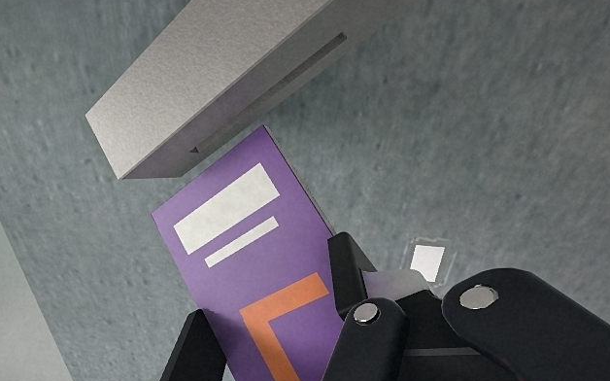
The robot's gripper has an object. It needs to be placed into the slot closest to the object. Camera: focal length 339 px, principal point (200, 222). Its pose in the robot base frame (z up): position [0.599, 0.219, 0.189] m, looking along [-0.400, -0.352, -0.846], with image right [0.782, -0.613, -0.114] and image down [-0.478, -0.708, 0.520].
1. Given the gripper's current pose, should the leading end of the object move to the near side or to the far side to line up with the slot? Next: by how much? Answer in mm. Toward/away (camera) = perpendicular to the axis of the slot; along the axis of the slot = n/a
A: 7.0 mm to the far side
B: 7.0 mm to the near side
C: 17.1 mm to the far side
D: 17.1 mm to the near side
D

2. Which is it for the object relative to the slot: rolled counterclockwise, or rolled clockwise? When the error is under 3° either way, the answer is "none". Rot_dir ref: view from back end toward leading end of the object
none

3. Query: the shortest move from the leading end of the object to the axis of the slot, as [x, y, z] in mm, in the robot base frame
[34.0, 5.1, 8.6]

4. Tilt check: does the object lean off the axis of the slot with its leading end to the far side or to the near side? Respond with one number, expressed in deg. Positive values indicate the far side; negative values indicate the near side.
+4.7

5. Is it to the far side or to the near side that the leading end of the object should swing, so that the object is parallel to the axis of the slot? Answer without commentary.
Near side

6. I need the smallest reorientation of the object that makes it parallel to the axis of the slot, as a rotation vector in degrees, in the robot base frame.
[4, -1, -2]

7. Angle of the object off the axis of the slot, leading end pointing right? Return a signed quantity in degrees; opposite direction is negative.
-1.1

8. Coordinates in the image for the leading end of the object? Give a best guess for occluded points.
(204, 174)

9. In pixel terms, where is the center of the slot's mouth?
(259, 101)

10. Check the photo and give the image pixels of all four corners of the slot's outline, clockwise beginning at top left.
(188, 152), (344, 29), (347, 38), (198, 153)

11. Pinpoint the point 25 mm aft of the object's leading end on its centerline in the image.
(234, 226)

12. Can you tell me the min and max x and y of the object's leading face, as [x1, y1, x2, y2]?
[149, 123, 269, 213]

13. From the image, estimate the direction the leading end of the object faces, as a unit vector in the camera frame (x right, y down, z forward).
[-0.47, -0.86, 0.21]

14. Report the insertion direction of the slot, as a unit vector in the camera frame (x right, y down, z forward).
[-0.47, -0.87, 0.13]

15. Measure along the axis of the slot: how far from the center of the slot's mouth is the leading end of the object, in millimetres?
7.7 mm

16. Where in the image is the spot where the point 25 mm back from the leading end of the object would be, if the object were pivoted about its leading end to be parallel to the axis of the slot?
(233, 227)

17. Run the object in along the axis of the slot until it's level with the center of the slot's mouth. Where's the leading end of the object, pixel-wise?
(195, 158)

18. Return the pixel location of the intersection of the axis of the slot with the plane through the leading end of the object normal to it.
(271, 119)
